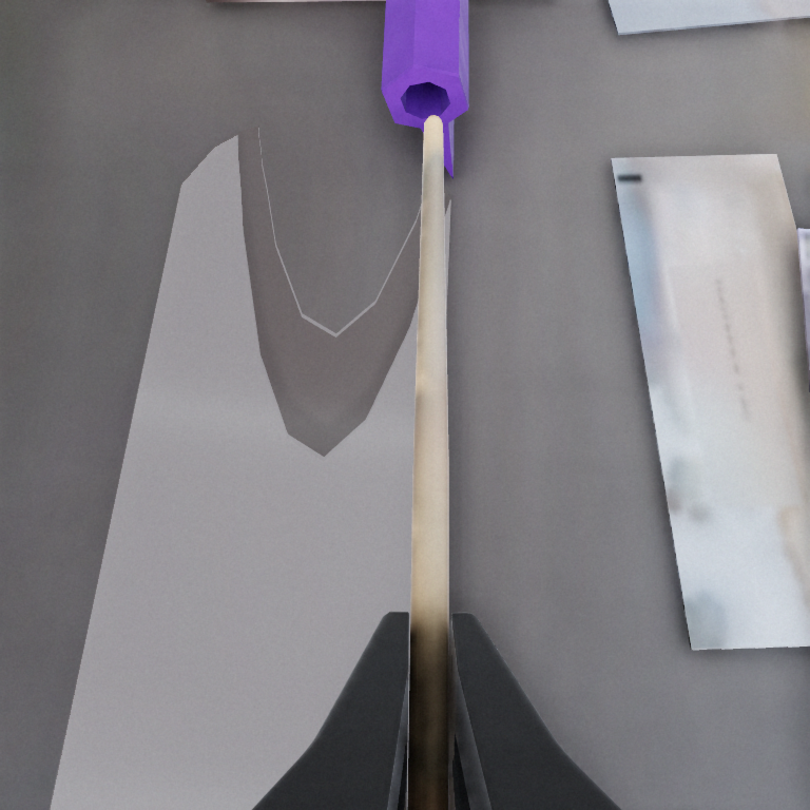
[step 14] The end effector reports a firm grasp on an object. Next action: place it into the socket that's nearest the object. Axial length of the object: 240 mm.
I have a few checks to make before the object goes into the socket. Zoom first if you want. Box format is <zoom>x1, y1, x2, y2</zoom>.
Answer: <zoom>310, 30, 560, 280</zoom>
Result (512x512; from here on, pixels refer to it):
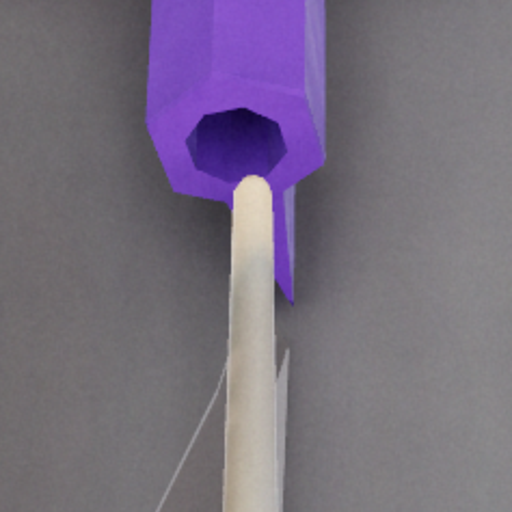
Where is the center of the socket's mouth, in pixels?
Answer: (236, 146)
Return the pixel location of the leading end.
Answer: (253, 183)
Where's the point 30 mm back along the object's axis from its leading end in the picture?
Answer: (250, 501)
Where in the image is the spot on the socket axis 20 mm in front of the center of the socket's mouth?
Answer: (231, 337)
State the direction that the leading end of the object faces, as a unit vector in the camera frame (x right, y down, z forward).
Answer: [0.02, -0.94, 0.35]
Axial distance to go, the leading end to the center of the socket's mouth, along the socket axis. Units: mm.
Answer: 6 mm
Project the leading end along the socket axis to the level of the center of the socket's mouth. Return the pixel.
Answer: (254, 128)
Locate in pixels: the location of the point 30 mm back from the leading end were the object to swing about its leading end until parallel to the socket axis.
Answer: (246, 491)
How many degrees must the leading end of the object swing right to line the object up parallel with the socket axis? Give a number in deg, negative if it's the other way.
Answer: 1
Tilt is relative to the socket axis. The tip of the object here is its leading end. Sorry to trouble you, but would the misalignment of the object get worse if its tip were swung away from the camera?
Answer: No
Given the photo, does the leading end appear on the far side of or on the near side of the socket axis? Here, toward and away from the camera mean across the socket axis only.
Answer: Near side
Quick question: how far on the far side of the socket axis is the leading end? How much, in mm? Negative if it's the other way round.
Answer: -2
